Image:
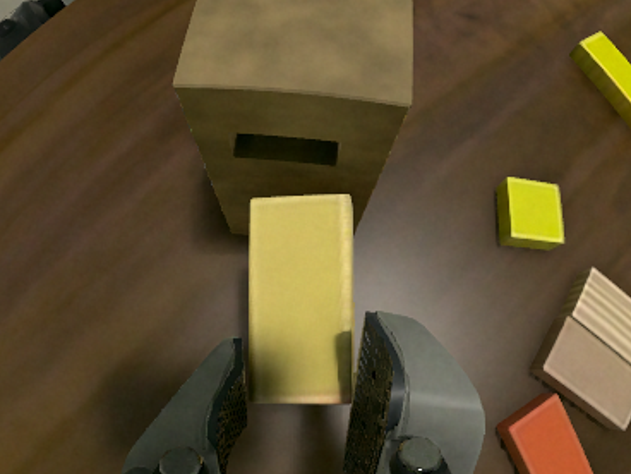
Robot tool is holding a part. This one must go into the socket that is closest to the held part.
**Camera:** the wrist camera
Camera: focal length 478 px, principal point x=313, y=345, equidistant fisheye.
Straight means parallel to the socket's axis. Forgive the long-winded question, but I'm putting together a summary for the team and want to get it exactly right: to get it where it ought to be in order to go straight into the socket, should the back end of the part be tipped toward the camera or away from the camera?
Toward

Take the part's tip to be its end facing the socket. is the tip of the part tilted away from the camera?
no

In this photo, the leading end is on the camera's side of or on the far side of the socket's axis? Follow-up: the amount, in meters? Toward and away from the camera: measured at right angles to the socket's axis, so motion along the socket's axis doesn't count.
0.016 m to the far side

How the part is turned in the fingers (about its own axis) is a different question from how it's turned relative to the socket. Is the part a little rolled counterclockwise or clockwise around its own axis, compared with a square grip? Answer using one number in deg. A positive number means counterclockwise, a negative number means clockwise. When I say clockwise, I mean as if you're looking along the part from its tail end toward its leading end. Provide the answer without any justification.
9

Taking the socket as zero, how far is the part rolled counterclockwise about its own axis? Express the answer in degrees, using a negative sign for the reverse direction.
10

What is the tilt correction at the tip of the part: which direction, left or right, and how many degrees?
Right, 6°

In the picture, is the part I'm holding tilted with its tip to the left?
Yes

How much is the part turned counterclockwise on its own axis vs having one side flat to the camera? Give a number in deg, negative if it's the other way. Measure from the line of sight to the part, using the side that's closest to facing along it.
9

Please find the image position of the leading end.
x=302, y=201

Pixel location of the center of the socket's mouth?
x=284, y=149

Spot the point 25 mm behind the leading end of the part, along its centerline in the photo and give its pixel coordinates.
x=302, y=283

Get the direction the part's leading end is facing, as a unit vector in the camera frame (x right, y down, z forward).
[0.00, -1.00, -0.01]

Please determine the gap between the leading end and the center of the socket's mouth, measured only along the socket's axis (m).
0.009

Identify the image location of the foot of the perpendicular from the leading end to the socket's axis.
x=280, y=177

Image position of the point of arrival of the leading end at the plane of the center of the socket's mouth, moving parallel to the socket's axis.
x=305, y=175

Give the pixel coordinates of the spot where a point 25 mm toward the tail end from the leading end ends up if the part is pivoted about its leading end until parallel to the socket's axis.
x=294, y=281
